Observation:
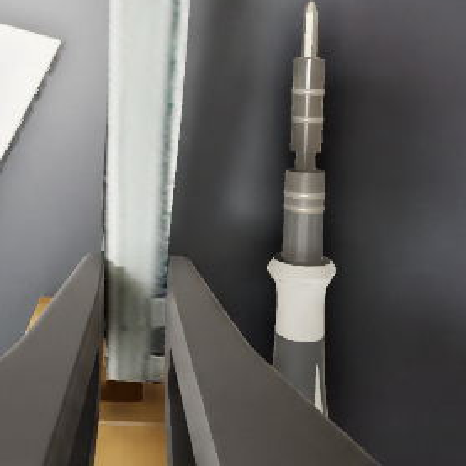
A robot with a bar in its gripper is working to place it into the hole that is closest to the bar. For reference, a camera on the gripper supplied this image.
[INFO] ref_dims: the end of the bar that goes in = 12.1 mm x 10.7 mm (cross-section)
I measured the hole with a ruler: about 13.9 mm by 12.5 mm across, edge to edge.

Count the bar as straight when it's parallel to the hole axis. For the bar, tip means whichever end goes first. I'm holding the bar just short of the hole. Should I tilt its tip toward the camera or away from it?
Toward the camera.
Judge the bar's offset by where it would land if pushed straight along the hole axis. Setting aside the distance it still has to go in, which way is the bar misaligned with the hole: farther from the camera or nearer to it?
Nearer
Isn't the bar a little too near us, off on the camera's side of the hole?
Yes
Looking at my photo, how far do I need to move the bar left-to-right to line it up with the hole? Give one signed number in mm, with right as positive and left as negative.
-4.5 mm
